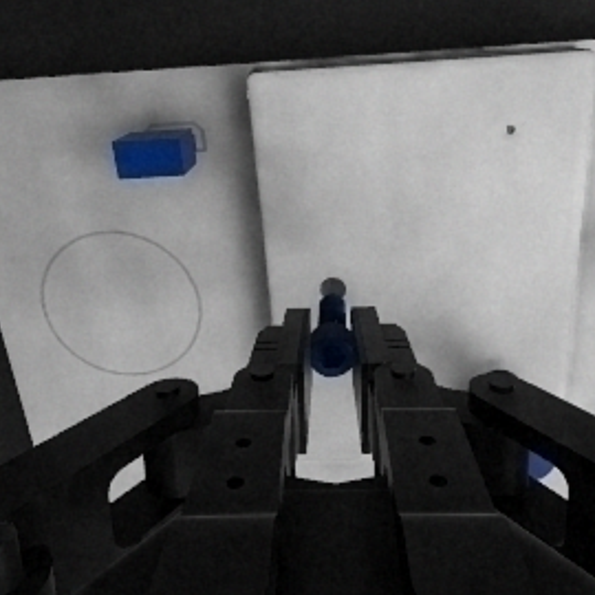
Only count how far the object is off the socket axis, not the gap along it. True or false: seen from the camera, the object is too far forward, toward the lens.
True
